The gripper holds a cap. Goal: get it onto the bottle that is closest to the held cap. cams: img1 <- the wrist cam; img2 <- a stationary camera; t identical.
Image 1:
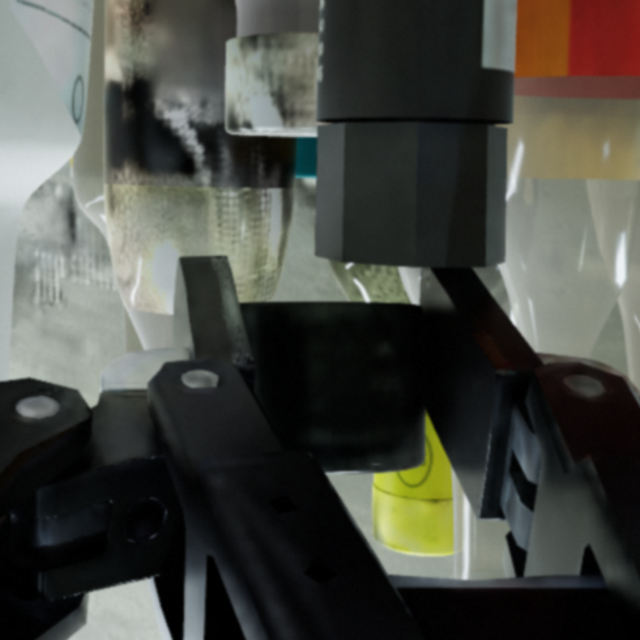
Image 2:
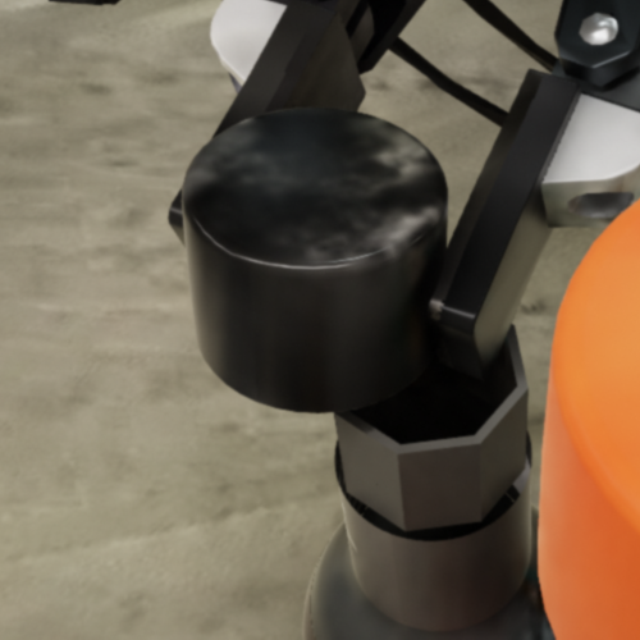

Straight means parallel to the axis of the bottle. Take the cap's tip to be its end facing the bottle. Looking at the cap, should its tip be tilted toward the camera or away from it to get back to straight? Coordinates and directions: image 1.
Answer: toward
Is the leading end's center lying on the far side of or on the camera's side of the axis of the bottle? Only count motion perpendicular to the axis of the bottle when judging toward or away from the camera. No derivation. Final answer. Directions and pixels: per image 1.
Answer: Far side
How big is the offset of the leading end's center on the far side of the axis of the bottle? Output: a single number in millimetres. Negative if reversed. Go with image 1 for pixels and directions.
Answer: 1.2
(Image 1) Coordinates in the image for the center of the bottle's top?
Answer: (408, 259)
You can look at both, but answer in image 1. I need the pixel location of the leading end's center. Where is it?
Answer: (315, 304)
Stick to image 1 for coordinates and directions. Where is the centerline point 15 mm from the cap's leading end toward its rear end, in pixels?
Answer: (317, 401)
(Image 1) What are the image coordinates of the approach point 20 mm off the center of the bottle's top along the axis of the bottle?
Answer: (405, 388)
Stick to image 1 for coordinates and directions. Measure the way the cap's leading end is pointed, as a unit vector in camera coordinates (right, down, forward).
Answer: [0.00, -0.99, 0.17]
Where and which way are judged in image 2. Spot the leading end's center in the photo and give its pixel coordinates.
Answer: (319, 322)
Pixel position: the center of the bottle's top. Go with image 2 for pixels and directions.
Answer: (426, 367)
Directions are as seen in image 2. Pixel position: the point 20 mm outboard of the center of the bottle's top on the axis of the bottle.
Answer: (420, 273)
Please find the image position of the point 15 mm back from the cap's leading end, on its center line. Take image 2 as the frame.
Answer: (318, 237)
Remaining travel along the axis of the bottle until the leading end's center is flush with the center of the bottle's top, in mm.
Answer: 7.8 mm
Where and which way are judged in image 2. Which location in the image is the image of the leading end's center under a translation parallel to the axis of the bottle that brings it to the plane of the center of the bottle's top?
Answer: (325, 356)
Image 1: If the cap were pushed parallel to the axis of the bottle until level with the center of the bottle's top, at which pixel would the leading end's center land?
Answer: (316, 255)
